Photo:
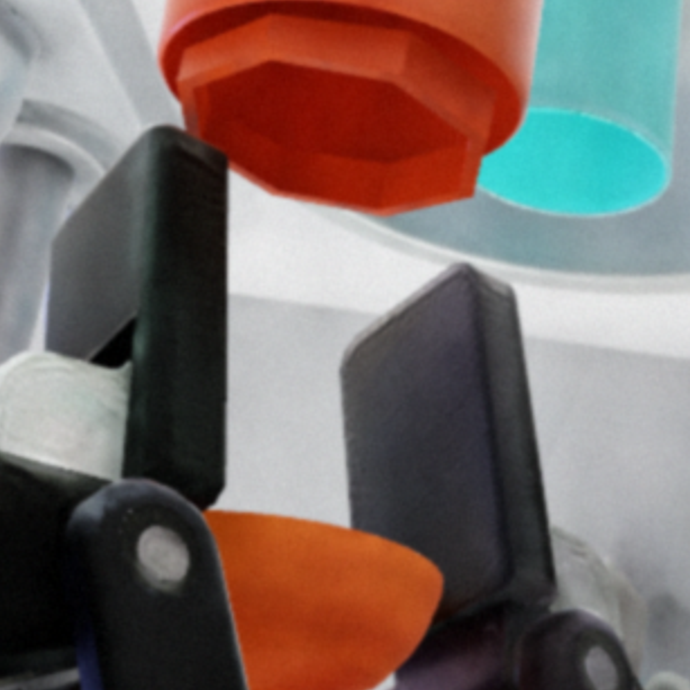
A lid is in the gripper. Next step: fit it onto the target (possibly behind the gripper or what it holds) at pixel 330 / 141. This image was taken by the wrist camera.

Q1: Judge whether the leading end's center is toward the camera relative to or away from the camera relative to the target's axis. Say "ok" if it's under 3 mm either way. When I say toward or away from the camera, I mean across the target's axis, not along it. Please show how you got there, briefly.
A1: Leading end at (256, 563), target at (330, 141)
Gap along the axis ≈ 37.3 mm
Pushed straight on, it lands at (335, 202)
Its miss has a component of 58.3 px away from the camera
Scale that way ≈ 4.64 px/mm
Offset = 58.3 / 4.64 = 12.6 mm
Final answer: Away

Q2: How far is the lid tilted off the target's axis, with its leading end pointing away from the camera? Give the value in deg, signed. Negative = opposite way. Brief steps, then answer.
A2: If it were straight, the lid would be seen about 80° from end-on
It's seen about 74° from end-on
Its tail end leans 80 - 74 = 6° toward the camera, so its leading end points away from the camera
Final answer: 6

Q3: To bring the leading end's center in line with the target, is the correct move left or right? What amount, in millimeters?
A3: 1.7 mm left

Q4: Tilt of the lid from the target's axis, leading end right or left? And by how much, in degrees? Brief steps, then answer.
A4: Leading end at (256, 563)
10 mm back along its center line: (244, 666)
If it were straight, that would be at (234, 667)
The difference has a component of 9.7 px right
At about 10.81 px/mm, that's 9.7 / 10.81 = 0.9 mm
Its tail end leans asin(0.9 / 10) = 5° that way, so its leading end points left
Final answer: 5° left
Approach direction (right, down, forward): [0.20, -0.96, 0.20]
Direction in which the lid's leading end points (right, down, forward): [0.11, -0.95, 0.31]
